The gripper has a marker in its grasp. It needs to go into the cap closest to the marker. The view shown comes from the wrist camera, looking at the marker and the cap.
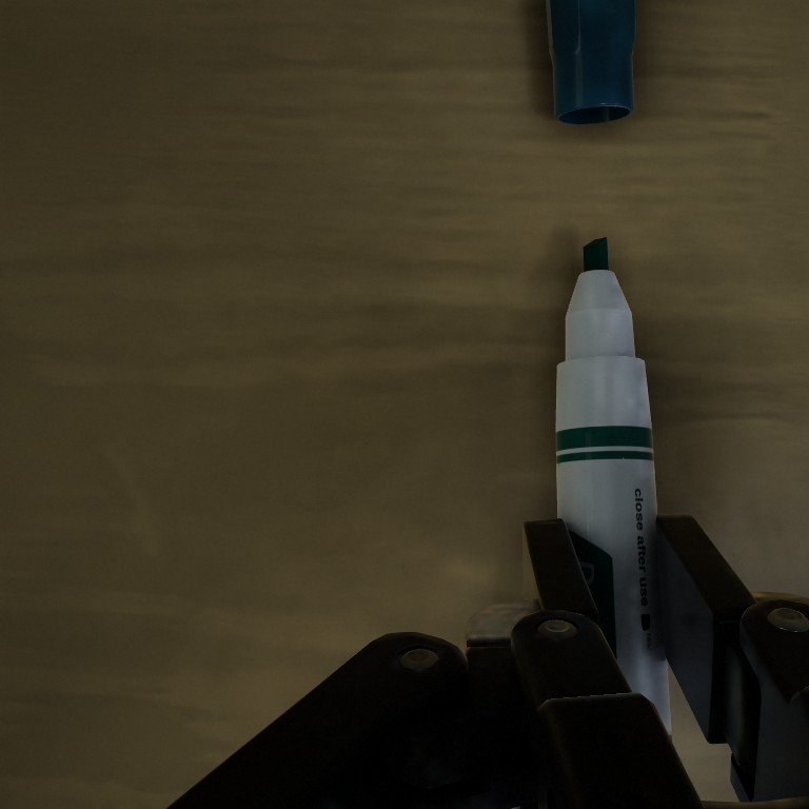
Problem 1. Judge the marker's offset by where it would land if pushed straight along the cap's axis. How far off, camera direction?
1.6 mm too close to the camera.

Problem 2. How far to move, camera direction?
1.6 mm away from the camera.

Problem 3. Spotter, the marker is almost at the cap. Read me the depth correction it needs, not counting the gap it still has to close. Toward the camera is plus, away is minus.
-1.6 mm

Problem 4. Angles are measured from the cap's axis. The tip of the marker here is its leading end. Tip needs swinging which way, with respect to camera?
Toward the camera.

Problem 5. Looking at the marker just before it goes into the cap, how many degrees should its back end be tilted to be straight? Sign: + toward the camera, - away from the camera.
-12°

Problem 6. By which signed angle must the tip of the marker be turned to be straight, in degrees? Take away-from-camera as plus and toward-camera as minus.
-12°
